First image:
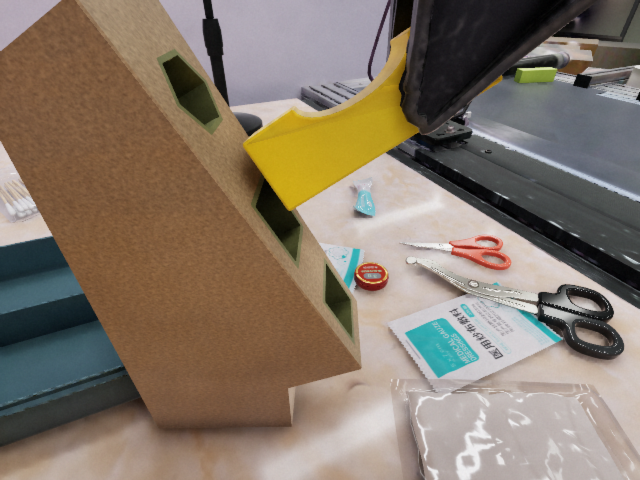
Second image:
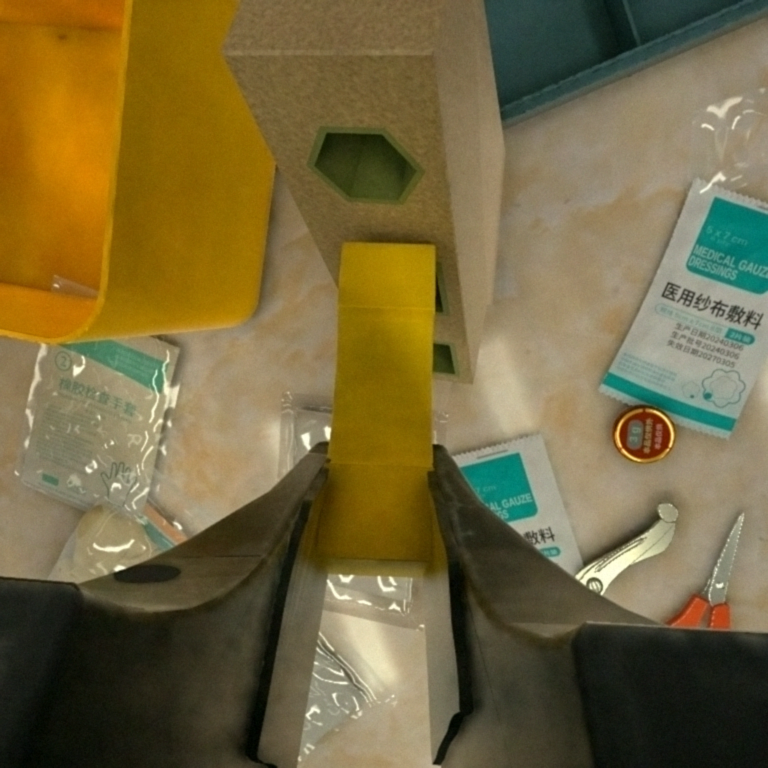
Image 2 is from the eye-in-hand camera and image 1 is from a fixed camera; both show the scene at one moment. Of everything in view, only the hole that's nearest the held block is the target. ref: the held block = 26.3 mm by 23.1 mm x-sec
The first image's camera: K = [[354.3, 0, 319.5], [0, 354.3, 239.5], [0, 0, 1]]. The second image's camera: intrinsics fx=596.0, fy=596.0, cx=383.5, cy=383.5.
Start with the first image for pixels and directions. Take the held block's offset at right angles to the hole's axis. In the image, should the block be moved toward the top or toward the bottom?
Bottom
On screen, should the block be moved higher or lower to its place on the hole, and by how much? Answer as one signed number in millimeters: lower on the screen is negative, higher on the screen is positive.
-17 mm
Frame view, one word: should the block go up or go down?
down
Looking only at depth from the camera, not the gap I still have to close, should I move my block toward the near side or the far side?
Toward the far side.
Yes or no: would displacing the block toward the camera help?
No
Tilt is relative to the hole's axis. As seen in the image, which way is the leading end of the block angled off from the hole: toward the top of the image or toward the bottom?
bottom
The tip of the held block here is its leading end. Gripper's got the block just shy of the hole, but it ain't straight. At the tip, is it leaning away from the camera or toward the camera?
Toward
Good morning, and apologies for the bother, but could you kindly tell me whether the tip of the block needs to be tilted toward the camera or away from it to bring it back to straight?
Away
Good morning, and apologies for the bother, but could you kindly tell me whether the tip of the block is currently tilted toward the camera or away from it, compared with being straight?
Toward
